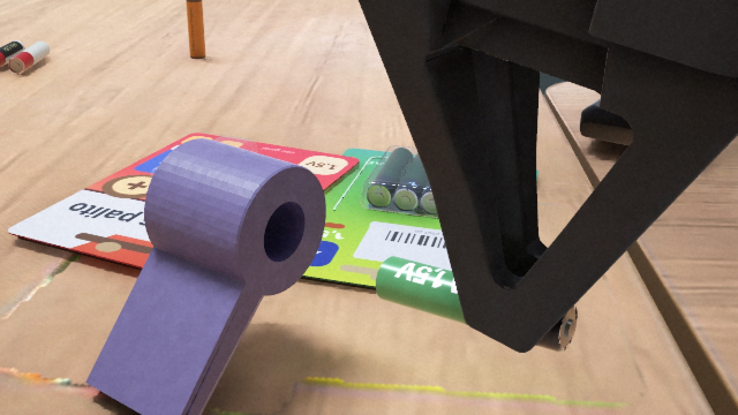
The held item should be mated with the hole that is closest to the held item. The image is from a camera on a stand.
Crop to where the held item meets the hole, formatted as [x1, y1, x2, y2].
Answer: [150, 30, 520, 400]
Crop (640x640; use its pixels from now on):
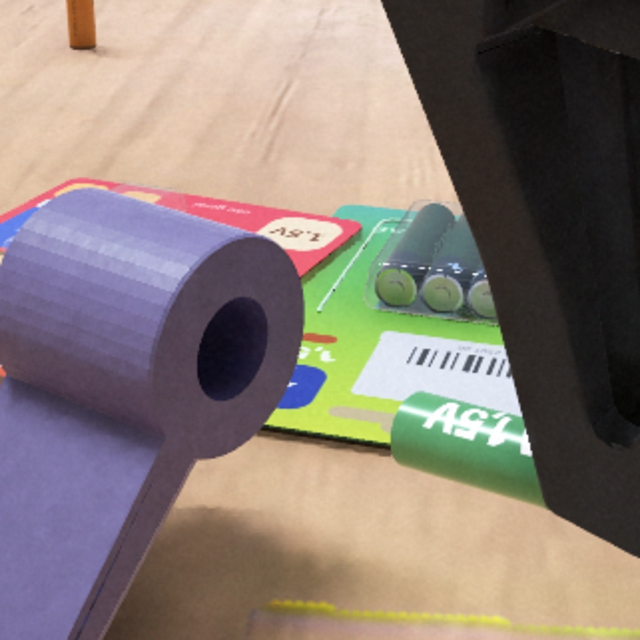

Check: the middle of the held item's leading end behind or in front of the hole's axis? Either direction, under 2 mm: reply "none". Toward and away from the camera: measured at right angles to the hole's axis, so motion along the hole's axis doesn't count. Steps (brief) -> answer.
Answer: Leading end at (410, 428), hole at (233, 349)
Gap along the axis ≈ 34.6 mm
Pushed straight in, it lands at (212, 357)
Its miss has a component of 17.0 px toward the viewer
Scale that way ≈ 4.15 px/mm
Offset = 17.0 / 4.15 = 4.1 mm
=> in front

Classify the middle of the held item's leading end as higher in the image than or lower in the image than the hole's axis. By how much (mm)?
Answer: lower, 2.2 mm

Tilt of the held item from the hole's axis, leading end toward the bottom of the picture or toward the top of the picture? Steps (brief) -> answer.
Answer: Leading end at (410, 428)
10 mm back along its center line: (474, 446)
If it were straight, that would be at (474, 451)
The difference has a component of 4.9 px toward the top of the picture
At about 7.85 px/mm, that's 4.9 / 7.85 = 0.6 mm
Its back end leans asin(0.6 / 10) = 3° that way, so its leading end points toward the bottom of the picture
=> down

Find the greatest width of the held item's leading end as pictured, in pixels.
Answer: 78 px

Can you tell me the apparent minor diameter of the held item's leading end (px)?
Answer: 40 px

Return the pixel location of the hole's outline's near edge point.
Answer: (201, 337)

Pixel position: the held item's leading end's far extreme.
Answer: (428, 434)

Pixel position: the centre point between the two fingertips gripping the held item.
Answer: (622, 511)

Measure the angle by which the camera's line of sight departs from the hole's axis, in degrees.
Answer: 53°

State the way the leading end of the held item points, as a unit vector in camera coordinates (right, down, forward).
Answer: [-0.82, -0.18, 0.55]

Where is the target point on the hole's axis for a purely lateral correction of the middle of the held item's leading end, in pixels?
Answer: (429, 417)
